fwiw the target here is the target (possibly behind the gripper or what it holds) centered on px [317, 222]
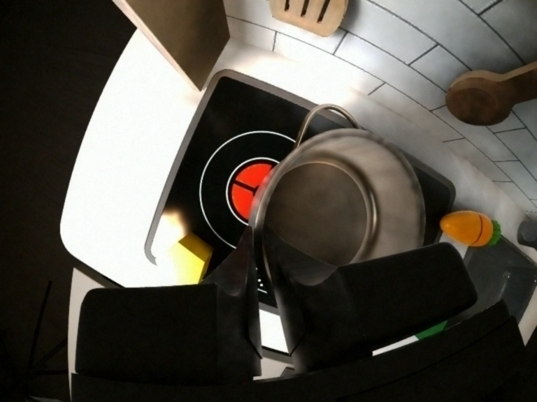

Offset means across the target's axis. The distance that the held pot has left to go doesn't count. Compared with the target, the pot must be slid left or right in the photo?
Right

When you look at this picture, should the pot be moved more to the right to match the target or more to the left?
right

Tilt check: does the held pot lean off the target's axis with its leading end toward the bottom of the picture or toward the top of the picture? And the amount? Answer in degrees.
Down, 2°

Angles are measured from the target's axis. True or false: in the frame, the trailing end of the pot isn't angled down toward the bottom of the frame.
True

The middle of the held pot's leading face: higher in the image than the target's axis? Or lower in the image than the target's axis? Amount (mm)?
Higher, 4.9 mm

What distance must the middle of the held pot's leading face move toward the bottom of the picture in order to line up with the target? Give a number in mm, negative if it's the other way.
4.9

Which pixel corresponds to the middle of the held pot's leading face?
[318, 223]

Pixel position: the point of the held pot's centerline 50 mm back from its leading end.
[355, 234]

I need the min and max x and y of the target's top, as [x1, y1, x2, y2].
[148, 74, 453, 338]

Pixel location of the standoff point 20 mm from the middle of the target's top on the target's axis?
[322, 226]

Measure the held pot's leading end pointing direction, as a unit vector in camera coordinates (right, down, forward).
[-0.26, -0.05, 0.96]

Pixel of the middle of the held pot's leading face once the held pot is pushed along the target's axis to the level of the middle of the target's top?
[310, 217]

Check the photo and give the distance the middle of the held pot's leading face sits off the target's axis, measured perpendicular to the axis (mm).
7.9 mm
